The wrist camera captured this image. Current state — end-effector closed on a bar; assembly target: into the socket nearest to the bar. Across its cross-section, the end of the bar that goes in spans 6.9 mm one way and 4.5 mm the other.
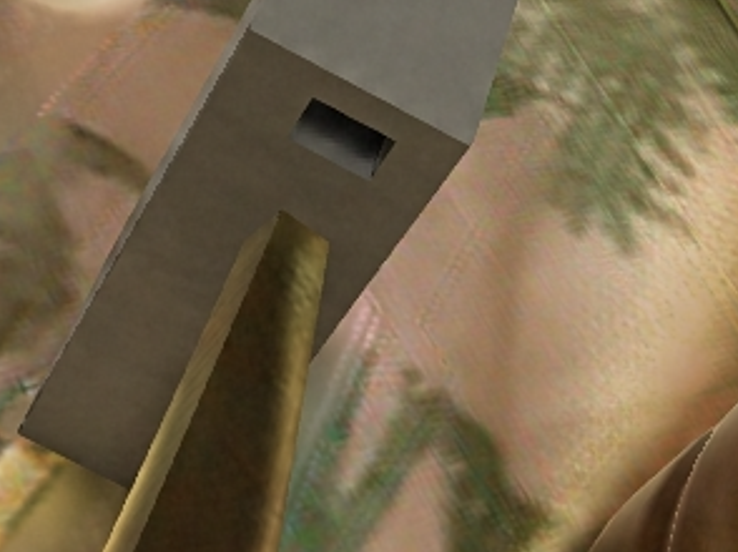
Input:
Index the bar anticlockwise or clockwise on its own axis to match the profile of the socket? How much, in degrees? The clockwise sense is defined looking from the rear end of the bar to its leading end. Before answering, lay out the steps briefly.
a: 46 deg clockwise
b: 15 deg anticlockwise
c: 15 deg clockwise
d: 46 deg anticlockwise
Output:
Across its leading end, its midline runs from (263, 221) to (311, 259)
Matched to the socket, that would run from (258, 226) to (316, 253)
So it's rolled about 15° clockwise
=> b
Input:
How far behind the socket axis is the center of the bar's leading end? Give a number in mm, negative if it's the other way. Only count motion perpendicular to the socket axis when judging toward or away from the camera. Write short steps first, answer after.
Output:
Leading end at (287, 240), socket at (341, 139)
Gap along the axis ≈ 15.2 mm
Pushed straight in, it lands at (339, 113)
Its miss has a component of 24.0 px toward the viewer
Scale that way ≈ 8.54 px/mm
Offset = 24.0 / 8.54 = 2.8 mm
=> -2.8
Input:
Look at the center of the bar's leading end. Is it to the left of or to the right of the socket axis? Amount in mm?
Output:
1.0 mm left
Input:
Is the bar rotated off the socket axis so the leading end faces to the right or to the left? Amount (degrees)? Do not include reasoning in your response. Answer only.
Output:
4 deg left
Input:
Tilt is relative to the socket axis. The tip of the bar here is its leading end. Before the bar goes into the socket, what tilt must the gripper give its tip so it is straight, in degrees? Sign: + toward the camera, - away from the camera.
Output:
+9°
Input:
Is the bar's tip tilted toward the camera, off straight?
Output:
No.
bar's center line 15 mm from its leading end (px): (248, 374)
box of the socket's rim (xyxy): [286, 96, 396, 181]
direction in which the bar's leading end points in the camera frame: [0.11, -0.49, 0.87]
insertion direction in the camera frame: [0.22, -0.58, 0.79]
